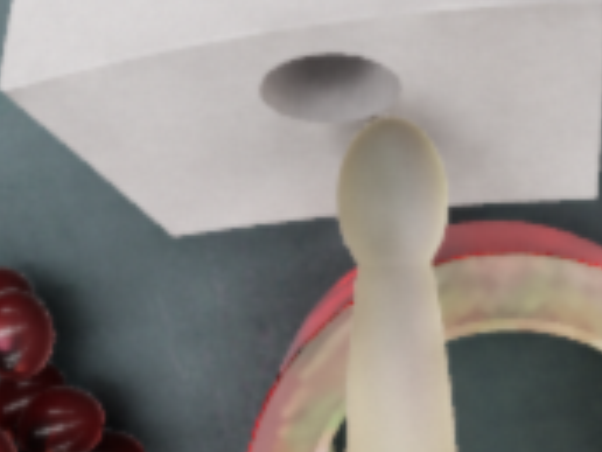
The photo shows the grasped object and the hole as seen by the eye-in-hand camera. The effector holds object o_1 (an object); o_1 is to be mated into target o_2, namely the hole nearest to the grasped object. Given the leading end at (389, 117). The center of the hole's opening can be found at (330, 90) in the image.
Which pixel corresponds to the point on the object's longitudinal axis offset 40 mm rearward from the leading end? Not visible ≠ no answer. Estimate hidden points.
(399, 406)
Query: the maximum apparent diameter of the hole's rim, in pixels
142 px
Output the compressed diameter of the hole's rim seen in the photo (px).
69 px
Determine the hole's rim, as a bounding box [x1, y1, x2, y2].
[259, 53, 401, 122]
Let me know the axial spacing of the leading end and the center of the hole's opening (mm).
0.4 mm
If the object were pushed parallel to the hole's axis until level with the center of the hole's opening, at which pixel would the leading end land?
(389, 114)
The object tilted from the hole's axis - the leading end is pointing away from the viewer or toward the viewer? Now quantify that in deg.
Toward, 15°
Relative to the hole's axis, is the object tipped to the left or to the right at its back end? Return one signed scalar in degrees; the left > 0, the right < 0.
-1
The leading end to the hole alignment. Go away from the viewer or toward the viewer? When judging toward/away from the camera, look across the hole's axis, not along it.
Toward
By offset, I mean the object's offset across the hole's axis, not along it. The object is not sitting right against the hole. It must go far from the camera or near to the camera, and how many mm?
Near to the camera, by 6.9 mm.
